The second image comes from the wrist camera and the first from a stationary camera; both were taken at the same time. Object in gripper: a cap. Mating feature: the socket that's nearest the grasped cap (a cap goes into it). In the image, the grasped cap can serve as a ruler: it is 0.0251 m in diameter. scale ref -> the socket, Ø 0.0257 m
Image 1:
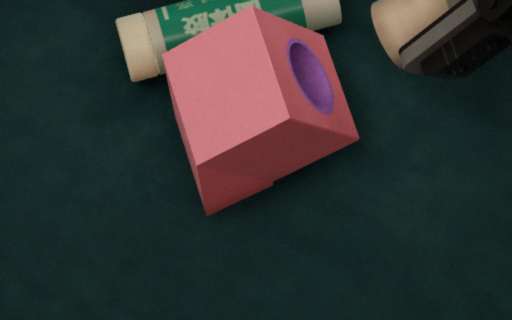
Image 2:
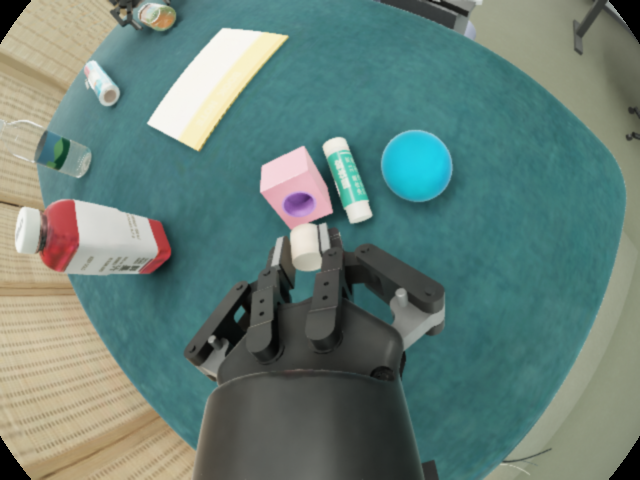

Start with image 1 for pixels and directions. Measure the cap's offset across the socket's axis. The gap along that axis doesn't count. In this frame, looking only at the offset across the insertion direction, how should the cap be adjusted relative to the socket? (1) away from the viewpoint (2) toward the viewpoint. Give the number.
2
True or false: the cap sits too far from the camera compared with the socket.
True
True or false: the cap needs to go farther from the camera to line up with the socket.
False
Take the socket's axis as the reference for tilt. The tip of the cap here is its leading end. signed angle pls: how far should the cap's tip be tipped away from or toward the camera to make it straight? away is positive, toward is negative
+2°
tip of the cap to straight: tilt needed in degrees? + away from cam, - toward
+2°
